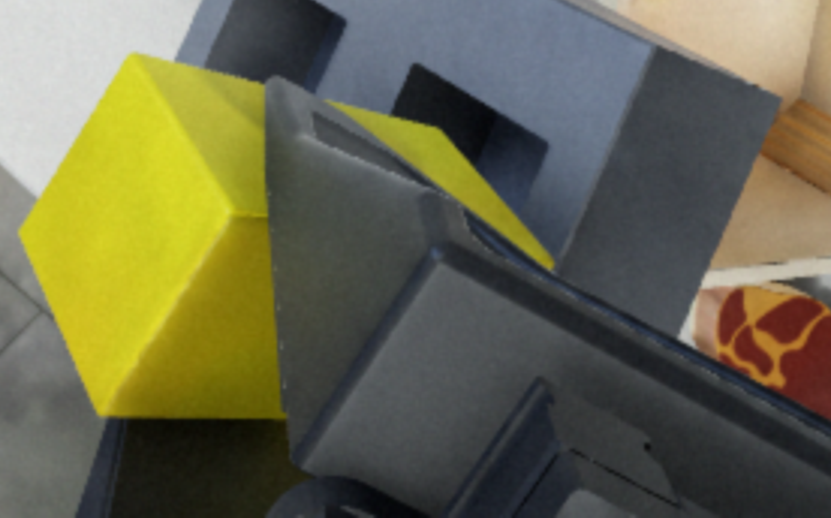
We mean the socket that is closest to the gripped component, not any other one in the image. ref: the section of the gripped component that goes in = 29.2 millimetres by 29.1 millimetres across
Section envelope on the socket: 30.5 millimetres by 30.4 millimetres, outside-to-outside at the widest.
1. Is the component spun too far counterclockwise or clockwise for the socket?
Clockwise

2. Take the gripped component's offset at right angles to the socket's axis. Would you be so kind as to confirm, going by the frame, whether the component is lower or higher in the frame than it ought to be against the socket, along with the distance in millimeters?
Lower, 11.0 mm

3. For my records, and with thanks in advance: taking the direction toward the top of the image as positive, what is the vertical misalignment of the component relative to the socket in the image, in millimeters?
-11.0 mm

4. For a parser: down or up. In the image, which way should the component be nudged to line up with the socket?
up

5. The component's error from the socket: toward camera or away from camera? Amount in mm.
Toward camera, 6.4 mm.

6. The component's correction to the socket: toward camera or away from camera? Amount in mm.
Away from camera, 6.4 mm.

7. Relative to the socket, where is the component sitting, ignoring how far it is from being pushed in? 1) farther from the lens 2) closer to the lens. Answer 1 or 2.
2
